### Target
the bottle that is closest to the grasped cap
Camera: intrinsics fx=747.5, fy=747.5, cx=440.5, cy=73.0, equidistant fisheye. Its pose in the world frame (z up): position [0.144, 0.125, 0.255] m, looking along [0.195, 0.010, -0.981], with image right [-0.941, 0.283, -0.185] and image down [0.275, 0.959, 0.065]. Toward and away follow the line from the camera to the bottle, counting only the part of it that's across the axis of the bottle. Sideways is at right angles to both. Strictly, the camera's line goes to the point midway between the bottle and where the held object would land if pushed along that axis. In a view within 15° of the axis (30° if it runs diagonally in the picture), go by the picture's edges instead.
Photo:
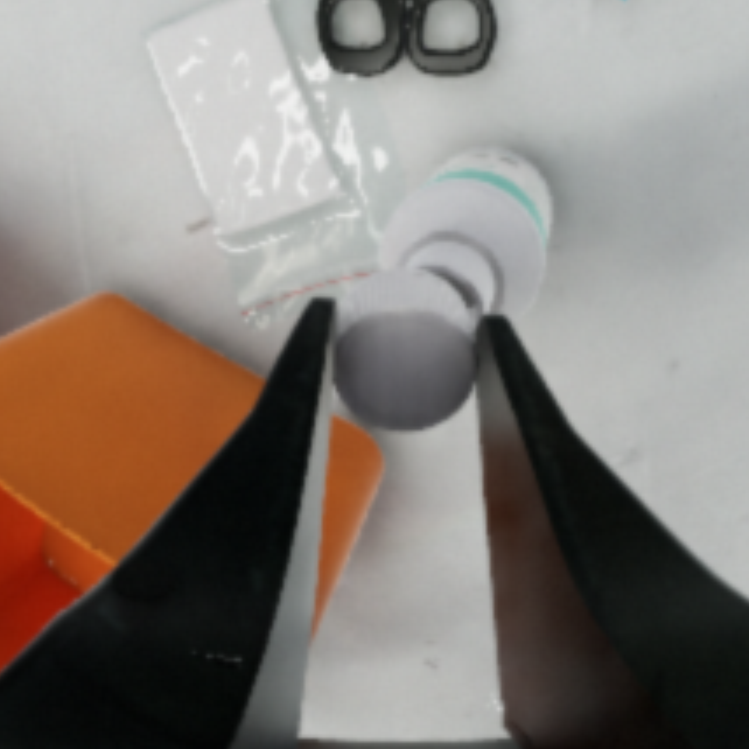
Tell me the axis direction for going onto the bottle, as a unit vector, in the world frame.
[0.00, 0.00, -1.00]
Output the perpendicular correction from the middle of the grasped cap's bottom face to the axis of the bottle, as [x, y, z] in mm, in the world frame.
[-3.2, 2.6, 0.0]
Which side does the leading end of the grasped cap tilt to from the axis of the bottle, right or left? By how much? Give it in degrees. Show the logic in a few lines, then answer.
Leading end at (402, 329)
20 mm back along its center line: (404, 372)
If it were straight, that would be at (377, 370)
The difference has a component of 24.7 px right
At about 5.44 px/mm, that's 24.7 / 5.44 = 4.5 mm
Its rear end leans asin(4.5 / 20) = 13° that way, so its leading end points left
Answer: left, 13 degrees
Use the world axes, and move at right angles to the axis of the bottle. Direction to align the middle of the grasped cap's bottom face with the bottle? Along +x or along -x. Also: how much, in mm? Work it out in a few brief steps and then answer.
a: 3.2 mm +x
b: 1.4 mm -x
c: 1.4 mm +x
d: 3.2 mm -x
Move right ≈ 4.1 mm, along [-0.72, 0.69, 0.00]
Move farther from the camera ≈ -0.4 mm, along [0.69, 0.72, 0.00]
x: 4.1 × -0.72 + -0.4 × 0.69 = -3.2 mm
Answer: d
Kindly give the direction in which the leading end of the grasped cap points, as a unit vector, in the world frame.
[0.24, -0.08, -0.97]
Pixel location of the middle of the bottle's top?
(434, 312)
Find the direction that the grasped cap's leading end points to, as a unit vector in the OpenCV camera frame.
[-0.07, -0.07, 1.00]
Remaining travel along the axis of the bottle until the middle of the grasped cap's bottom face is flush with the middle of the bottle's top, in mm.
14.9 mm
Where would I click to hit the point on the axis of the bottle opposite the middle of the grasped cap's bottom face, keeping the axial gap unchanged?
(420, 338)
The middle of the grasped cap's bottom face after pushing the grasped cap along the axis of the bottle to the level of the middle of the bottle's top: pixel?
(417, 304)
